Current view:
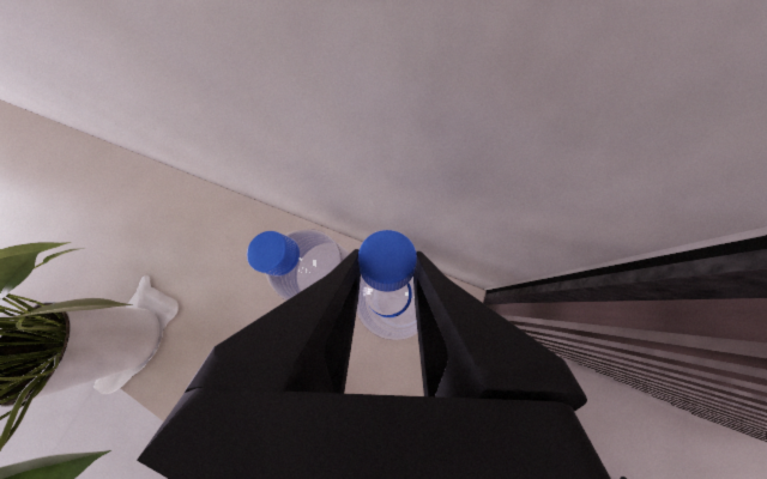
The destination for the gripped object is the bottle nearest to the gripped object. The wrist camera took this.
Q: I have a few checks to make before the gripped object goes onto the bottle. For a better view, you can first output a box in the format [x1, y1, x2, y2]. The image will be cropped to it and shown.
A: [270, 170, 430, 330]
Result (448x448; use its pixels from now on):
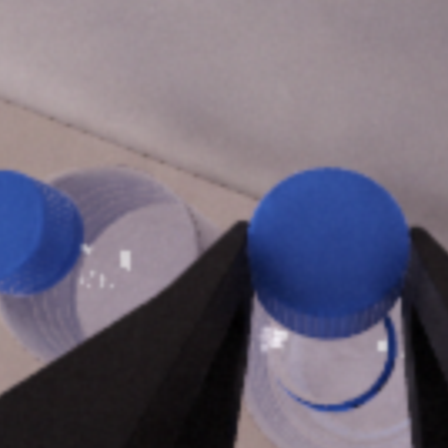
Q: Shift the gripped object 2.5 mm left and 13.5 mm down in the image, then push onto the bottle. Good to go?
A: No. Swing the gripped object's tail end 7° left and 12° down in the image, pivoting on its leading end. Then make that move, and slide it straight on.
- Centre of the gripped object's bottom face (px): (327, 263)
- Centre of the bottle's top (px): (326, 341)
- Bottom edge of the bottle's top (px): (326, 405)
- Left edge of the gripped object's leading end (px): (249, 261)
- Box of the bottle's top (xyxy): [266, 281, 386, 404]
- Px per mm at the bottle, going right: 4.7
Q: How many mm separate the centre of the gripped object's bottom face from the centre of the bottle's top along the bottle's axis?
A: Can't tell exactly from nearly end-on: about 12 to 27 mm. A look from the side would help.
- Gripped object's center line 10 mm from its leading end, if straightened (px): (321, 253)
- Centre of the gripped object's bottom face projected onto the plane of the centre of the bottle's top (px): (337, 277)
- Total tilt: 14°
